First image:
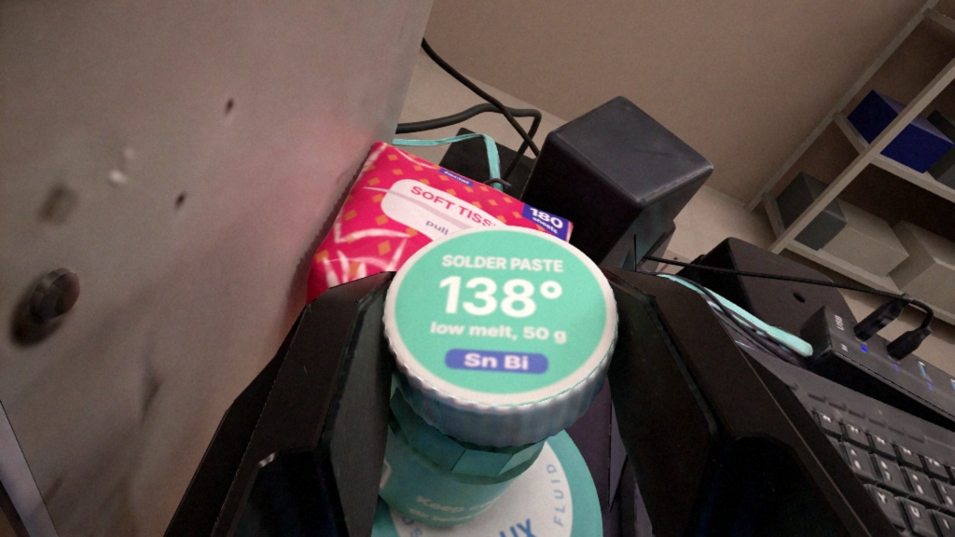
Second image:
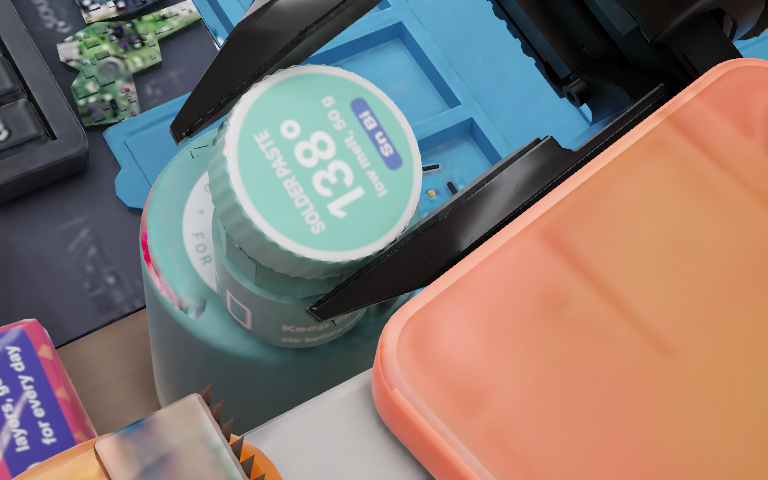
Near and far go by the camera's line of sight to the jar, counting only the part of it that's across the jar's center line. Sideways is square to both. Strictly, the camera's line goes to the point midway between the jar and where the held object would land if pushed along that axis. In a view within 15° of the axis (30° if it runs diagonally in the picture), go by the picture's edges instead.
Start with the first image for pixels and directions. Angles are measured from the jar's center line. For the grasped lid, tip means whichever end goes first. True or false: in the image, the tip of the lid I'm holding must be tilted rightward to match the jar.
False

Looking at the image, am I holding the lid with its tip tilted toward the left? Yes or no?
No

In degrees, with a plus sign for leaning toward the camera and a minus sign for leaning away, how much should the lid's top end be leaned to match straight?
-12.8°

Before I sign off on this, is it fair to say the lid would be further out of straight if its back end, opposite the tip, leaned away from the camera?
No
